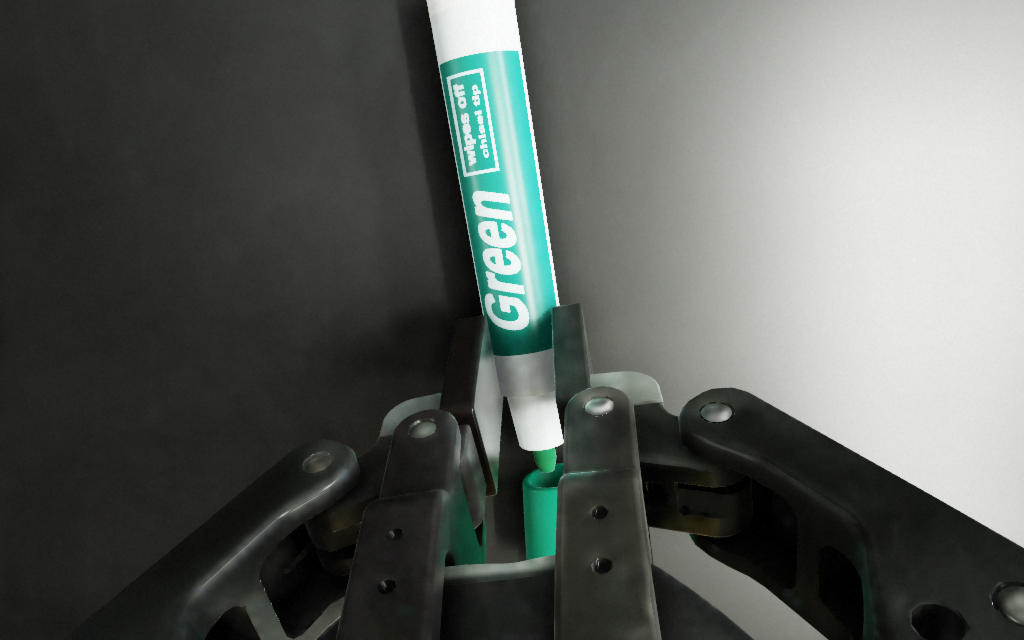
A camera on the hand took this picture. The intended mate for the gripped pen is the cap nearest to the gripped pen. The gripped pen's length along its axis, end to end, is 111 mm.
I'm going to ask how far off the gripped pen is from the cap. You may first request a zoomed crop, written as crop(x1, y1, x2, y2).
crop(450, 300, 680, 530)
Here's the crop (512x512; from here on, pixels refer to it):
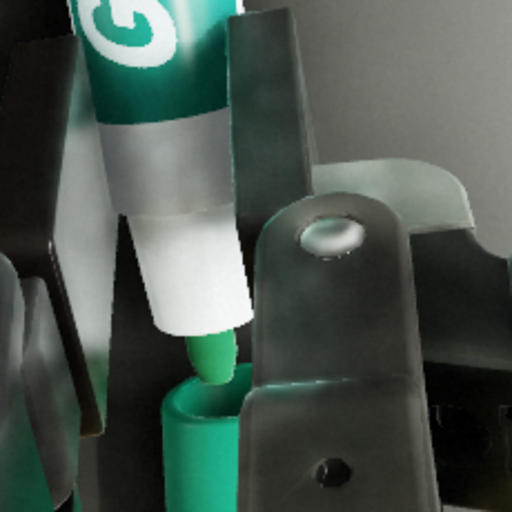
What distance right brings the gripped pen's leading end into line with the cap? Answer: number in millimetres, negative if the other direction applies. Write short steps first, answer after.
Leading end at (217, 380), cap at (235, 392)
Gap along the axis ≈ 2.3 mm
Pushed straight in, it lands at (220, 400)
Its miss has a component of 15.7 px left
Scale that way ≈ 9.32 px/mm
Offset = 15.7 / 9.32 = 1.7 mm
Answer: +1.7
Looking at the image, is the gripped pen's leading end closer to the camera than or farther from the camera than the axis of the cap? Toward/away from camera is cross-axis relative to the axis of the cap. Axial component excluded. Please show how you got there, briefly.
Leading end at (217, 380), cap at (235, 392)
Gap along the axis ≈ 2.3 mm
Pushed straight in, it lands at (220, 400)
Its miss has a component of 6.2 px closer to the camera
Scale that way ≈ 3.58 px/mm
Offset = 6.2 / 3.58 = 1.7 mm
Answer: Closer
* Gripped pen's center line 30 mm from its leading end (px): (172, 108)
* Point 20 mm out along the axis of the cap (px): (206, 215)
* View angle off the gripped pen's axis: 69°
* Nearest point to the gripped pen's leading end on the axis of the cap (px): (231, 372)
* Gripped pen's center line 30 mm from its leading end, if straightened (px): (172, 109)
